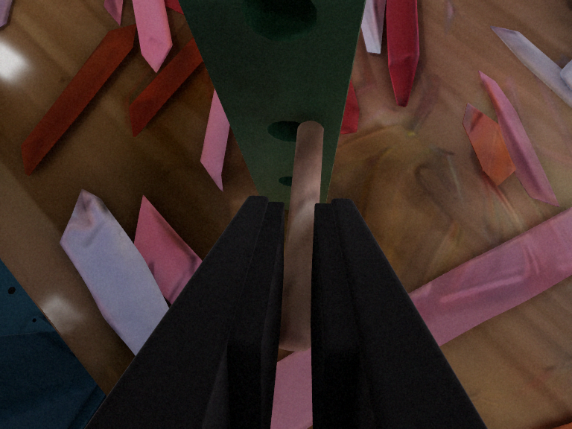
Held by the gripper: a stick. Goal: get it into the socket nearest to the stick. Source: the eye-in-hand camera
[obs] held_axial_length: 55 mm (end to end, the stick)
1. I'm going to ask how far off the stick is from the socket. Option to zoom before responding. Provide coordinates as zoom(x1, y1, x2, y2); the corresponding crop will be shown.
zoom(210, 60, 420, 270)
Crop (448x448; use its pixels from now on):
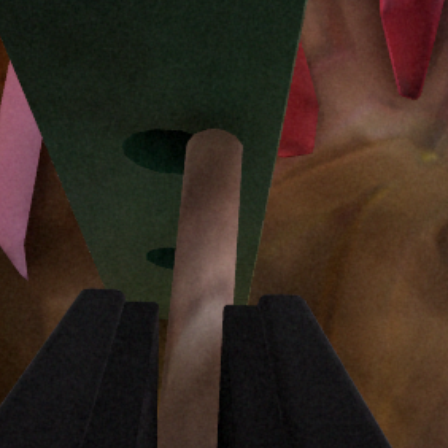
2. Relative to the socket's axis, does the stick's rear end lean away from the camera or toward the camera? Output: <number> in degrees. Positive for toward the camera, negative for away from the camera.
15
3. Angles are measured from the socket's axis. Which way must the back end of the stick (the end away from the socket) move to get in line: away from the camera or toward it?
Away from the camera
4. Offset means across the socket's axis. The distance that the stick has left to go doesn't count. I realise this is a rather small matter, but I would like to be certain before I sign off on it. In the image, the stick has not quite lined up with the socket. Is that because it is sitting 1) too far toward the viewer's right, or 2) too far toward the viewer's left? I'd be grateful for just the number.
1
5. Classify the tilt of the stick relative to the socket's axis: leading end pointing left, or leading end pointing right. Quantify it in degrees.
0°
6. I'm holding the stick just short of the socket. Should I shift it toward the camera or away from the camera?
I should shift it away from the camera.
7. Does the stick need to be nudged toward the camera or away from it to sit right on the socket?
Away from it
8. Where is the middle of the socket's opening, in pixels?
(170, 152)
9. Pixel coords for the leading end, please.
(214, 145)
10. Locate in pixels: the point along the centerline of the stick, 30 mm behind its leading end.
(196, 364)
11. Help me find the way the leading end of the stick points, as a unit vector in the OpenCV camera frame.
[0.09, -0.87, 0.49]
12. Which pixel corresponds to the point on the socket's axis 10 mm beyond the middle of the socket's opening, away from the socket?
(162, 223)
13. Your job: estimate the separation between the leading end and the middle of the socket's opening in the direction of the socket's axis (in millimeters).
2 mm
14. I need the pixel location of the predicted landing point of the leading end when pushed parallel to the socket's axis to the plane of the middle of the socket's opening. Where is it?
(216, 127)
